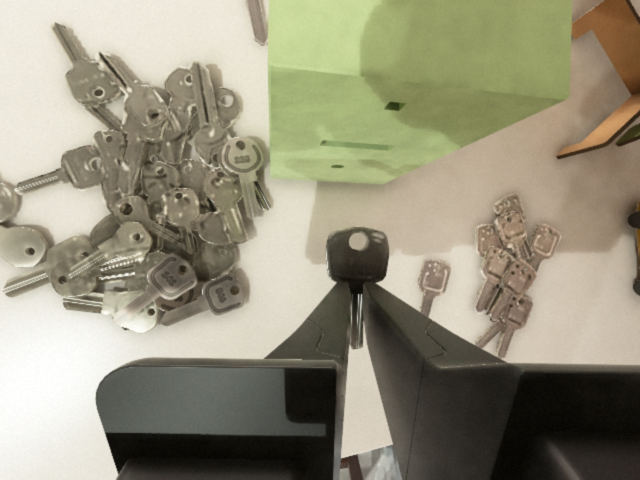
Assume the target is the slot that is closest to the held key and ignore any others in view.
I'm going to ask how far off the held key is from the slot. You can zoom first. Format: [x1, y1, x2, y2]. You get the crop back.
[210, 80, 520, 390]
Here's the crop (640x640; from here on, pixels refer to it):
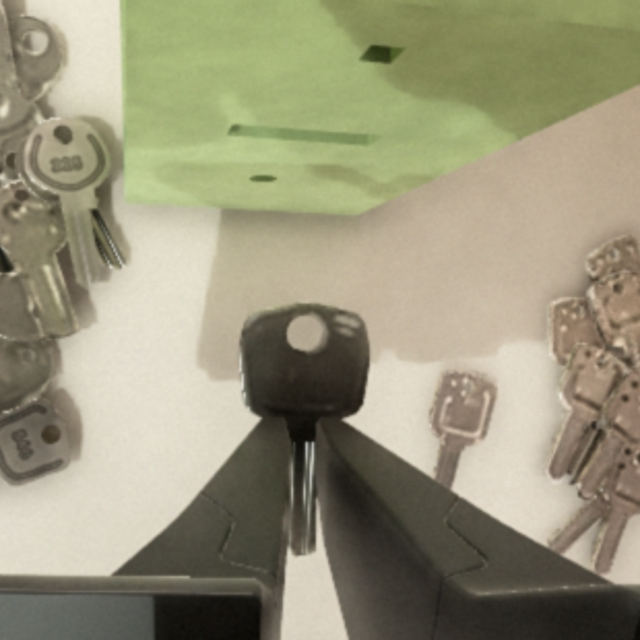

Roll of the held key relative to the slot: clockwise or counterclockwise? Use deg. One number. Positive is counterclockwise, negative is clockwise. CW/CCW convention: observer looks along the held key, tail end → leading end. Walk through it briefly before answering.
Across its leading end, its midline runs from [259, 302] to [351, 302]
Matched to the slot, that would run from [260, 302] to [349, 302]
So it's rolled about 9° counterclockwise
Final answer: +9

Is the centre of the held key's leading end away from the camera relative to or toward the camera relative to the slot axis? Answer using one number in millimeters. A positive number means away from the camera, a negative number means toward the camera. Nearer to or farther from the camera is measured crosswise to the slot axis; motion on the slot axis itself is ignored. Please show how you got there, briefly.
Leading end at [305, 302], slot at [304, 135]
Gap along the axis ≈ 30.4 mm
Pushed straight in, it lands at [309, 129]
Its miss has a component of 5.5 px toward the camera
Scale that way ≈ 1.77 px/mm
Offset = 5.5 / 1.77 = 3.1 mm
Final answer: -3.1

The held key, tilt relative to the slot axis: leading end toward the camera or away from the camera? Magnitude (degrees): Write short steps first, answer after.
Leading end at [305, 302]
30 mm back along its center line: [301, 466]
If it were straight, that would be at [301, 471]
The difference has a component of 3.9 px away from the camera
At about 1.33 px/mm, that's 3.9 / 1.33 = 2.9 mm
Its tail end leans asin(2.9 / 30) = 6° that way, so its leading end points toward the camera
Final answer: Toward, 6°

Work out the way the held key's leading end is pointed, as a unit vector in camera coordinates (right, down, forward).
[0.01, -0.99, -0.11]
